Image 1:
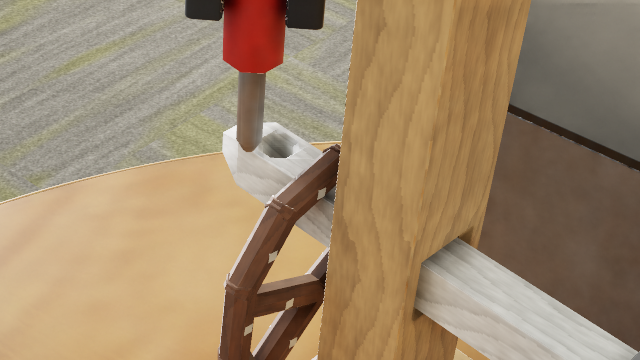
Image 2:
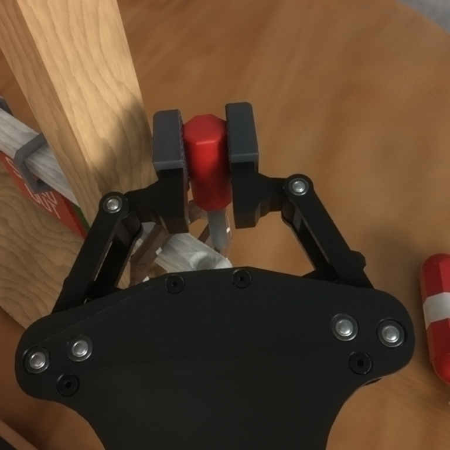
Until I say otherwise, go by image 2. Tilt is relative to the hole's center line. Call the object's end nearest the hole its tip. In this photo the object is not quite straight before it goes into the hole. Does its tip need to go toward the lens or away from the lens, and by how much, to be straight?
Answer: Away from the lens, 4°
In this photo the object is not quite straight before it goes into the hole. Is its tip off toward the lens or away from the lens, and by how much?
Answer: Toward the lens, 4°
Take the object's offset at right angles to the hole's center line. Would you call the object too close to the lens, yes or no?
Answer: No
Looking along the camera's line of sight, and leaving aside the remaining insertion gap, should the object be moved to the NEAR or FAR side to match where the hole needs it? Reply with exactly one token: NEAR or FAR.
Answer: NEAR
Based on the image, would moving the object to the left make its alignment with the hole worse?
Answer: No
